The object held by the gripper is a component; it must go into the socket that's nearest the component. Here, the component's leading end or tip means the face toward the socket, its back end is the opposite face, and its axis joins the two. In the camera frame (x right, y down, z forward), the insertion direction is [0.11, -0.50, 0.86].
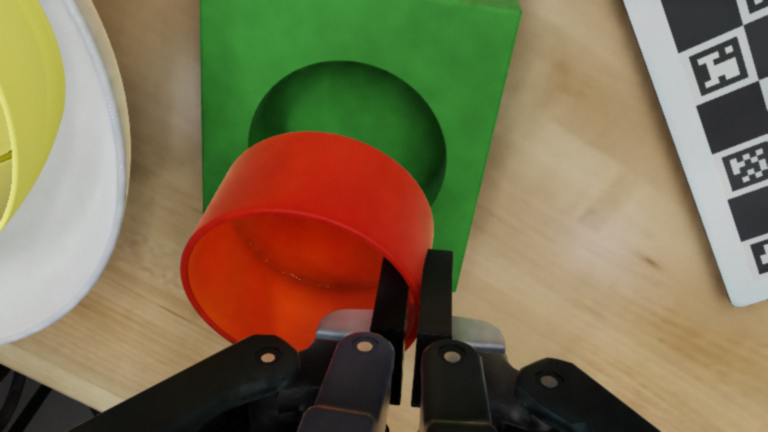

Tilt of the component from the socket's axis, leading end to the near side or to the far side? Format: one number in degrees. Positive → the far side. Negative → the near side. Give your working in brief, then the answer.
Leading end at (329, 214)
30 mm back along its center line: (303, 292)
If it were straight, that would be at (307, 273)
The difference has a component of 20.6 px to the far side
At about 3.12 px/mm, that's 20.6 / 3.12 = 6.6 mm
Its back end leans asin(6.6 / 30) = 13° that way, so its leading end points to the near side
Final answer: -13

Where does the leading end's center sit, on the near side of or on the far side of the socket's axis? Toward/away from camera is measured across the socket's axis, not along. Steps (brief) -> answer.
Leading end at (329, 214), socket at (346, 159)
Gap along the axis ≈ 31.4 mm
Pushed straight in, it lands at (346, 167)
Its miss has a component of 7.5 px to the far side
Scale that way ≈ 2.69 px/mm
Offset = 7.5 / 2.69 = 2.8 mm
Final answer: Far side
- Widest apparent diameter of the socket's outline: 201 px
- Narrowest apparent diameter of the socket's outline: 179 px
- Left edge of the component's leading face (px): (228, 179)
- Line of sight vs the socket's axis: 27°
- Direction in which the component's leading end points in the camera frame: [0.16, -0.67, 0.72]
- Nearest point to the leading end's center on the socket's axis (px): (328, 205)
